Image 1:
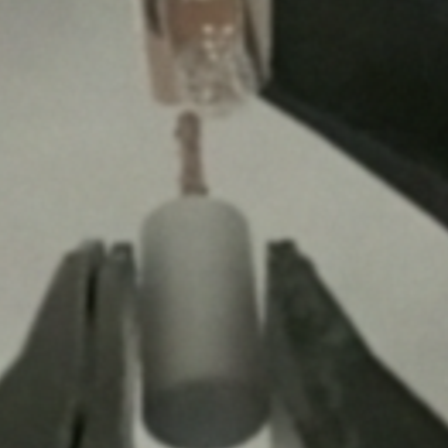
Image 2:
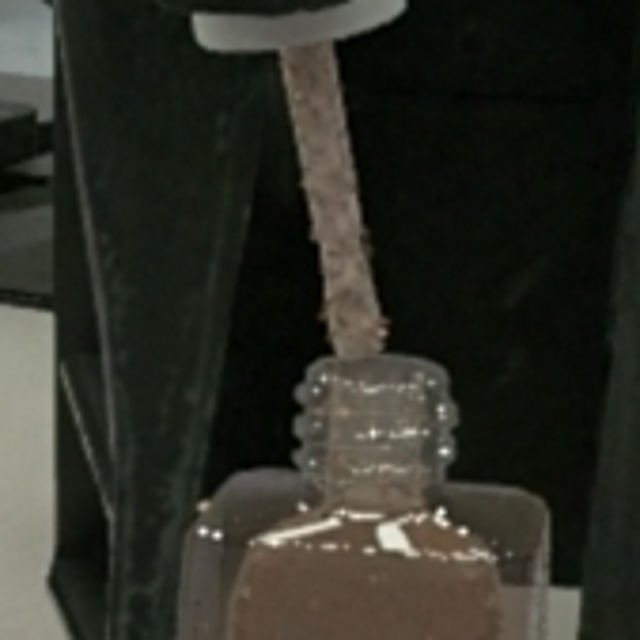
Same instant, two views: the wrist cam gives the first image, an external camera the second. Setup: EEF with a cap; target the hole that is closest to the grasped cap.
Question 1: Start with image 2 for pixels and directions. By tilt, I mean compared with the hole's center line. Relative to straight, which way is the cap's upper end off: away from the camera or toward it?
Its upper end is off toward the camera.

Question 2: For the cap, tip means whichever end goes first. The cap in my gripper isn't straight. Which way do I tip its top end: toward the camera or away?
Away from the camera.

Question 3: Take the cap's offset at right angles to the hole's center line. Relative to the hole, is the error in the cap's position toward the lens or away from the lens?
Toward the lens

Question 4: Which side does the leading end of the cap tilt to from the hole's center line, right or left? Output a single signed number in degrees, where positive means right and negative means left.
11

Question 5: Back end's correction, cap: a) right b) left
a
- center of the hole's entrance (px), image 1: (220, 101)
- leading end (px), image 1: (187, 118)
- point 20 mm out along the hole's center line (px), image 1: (242, 207)
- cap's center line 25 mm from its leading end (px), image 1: (194, 237)
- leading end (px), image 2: (365, 358)
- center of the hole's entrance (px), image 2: (377, 371)
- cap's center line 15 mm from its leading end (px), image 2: (330, 159)
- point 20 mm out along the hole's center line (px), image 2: (383, 105)
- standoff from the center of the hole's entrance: 2.5 mm
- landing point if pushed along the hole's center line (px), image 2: (364, 391)
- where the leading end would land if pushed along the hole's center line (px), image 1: (185, 106)

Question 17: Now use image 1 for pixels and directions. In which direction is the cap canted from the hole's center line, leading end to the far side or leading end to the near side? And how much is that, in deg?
10 degrees to the far side

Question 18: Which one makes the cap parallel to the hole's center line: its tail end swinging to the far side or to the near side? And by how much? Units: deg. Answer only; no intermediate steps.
10 degrees to the far side

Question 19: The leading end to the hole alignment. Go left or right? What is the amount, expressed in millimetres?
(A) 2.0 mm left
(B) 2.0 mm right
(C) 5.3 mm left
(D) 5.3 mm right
D
